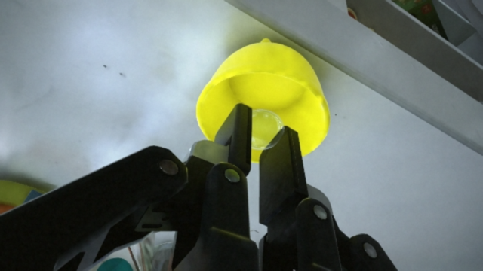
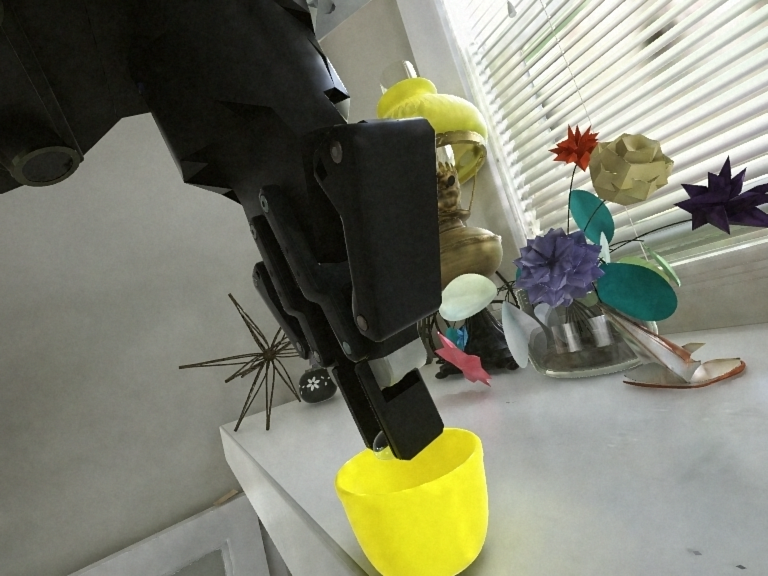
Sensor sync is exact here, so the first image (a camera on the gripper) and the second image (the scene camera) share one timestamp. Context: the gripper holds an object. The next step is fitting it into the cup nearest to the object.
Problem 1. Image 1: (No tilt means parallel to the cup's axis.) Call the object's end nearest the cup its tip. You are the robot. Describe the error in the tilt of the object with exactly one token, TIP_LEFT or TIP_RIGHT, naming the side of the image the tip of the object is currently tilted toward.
TIP_LEFT

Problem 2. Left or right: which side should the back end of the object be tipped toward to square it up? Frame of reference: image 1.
Left

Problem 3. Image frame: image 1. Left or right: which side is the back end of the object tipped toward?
Right

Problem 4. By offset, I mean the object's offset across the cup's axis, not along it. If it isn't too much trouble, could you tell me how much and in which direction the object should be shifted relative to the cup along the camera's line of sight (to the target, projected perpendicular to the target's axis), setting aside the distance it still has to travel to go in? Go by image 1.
3.5 mm away from the camera

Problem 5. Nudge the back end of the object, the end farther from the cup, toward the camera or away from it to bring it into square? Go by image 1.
Away from it

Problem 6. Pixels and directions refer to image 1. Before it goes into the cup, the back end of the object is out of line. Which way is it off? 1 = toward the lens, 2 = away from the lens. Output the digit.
1
